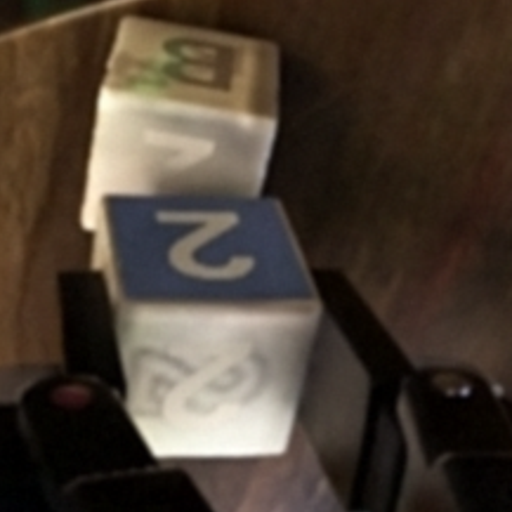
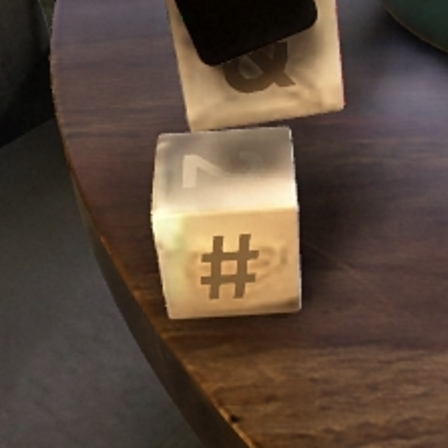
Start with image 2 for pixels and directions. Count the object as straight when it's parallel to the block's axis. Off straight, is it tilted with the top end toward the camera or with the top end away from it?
Top away

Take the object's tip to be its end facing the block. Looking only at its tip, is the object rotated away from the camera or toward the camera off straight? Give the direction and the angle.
Toward the camera, 13°

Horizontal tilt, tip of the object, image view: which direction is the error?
Right

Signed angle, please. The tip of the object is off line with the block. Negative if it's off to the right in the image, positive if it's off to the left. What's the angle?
-4°

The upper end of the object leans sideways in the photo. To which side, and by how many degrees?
Left, 4°

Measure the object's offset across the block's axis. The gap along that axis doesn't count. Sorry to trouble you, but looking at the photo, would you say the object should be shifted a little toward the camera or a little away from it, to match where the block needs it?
toward

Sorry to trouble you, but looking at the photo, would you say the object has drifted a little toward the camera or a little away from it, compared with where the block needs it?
away

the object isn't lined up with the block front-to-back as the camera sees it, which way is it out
back, away from the camera

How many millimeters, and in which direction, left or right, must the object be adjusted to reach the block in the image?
9.1 mm, left

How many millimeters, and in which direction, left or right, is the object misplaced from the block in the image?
9.1 mm, right
